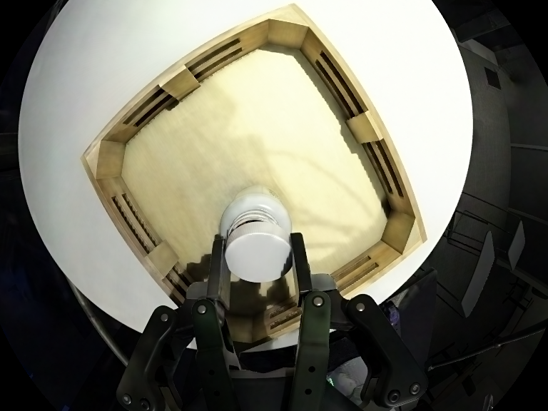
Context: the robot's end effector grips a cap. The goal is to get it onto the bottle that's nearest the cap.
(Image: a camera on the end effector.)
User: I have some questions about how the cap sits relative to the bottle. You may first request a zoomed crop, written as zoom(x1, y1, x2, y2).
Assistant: zoom(210, 210, 310, 310)
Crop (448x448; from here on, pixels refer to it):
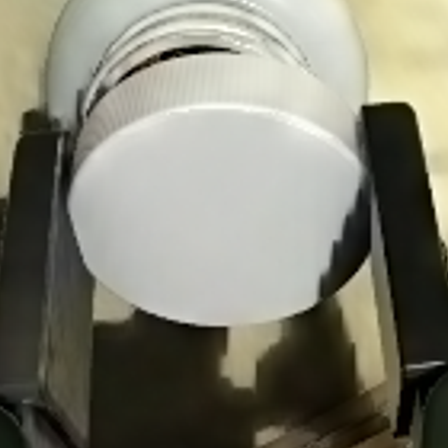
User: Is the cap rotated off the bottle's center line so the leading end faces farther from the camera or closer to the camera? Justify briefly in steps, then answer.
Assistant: Leading end at [222, 174]
10 mm back along its center line: [222, 225]
If it were straight, that would be at [222, 205]
The difference has a component of 21.7 px farther from the camera
At about 6.98 px/mm, that's 21.7 / 6.98 = 3.1 mm
Its tail end leans asin(3.1 / 10) = 18° that way, so its leading end points closer to the camera
Answer: Closer
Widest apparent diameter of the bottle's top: 241 px
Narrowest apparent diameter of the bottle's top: 221 px
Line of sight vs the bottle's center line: 22°
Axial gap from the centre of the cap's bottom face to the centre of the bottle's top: 8.0 mm
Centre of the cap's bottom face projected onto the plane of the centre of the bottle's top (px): [223, 152]
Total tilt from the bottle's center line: 18°
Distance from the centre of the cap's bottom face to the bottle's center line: 3.1 mm
